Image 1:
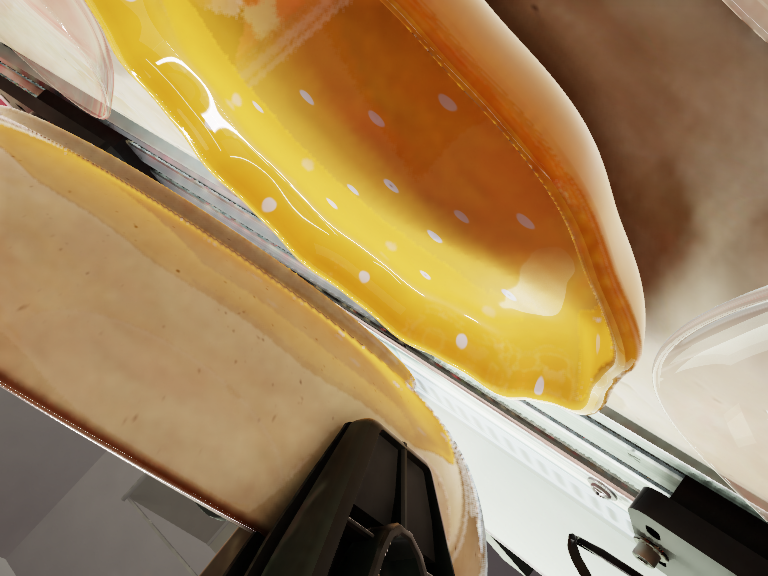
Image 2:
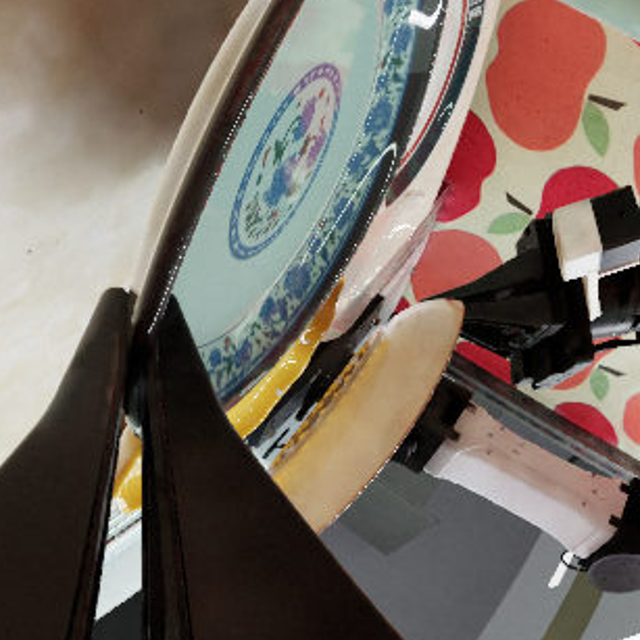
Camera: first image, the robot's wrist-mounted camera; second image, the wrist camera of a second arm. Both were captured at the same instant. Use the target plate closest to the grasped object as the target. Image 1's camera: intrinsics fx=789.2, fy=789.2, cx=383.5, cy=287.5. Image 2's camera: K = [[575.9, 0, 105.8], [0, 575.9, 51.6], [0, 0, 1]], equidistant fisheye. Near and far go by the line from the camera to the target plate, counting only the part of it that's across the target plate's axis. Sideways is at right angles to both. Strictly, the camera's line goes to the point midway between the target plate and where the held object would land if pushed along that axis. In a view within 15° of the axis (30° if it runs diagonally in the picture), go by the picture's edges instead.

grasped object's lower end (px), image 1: [212, 262]
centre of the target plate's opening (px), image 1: [316, 173]
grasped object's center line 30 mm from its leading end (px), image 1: [133, 377]
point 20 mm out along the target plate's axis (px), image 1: [266, 225]
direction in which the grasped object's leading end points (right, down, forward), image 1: [0.52, -0.83, 0.21]
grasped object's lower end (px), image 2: [323, 402]
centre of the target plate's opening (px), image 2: [242, 400]
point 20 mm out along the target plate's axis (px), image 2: [267, 420]
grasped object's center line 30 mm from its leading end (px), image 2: [365, 429]
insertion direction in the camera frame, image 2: [-0.63, -0.35, 0.69]
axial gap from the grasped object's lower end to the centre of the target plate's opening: 40.5 mm
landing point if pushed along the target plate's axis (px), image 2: [271, 362]
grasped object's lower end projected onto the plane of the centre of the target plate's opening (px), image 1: [331, 138]
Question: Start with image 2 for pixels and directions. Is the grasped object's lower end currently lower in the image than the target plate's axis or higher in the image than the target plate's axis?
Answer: higher
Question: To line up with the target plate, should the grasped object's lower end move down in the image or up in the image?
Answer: down
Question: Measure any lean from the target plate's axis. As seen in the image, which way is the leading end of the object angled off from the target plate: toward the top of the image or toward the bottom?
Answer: bottom
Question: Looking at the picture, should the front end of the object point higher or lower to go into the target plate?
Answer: higher
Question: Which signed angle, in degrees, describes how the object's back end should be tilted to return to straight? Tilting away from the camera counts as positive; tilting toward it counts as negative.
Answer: -9°
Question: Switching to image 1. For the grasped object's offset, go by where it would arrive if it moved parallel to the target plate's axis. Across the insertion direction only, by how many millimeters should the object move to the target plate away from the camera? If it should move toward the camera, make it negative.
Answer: +29.6 mm
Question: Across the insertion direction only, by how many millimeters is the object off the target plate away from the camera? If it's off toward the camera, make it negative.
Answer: -29.6 mm
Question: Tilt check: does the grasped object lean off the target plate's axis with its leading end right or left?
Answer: left
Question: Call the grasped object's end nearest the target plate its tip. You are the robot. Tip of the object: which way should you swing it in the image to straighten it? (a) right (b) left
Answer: a
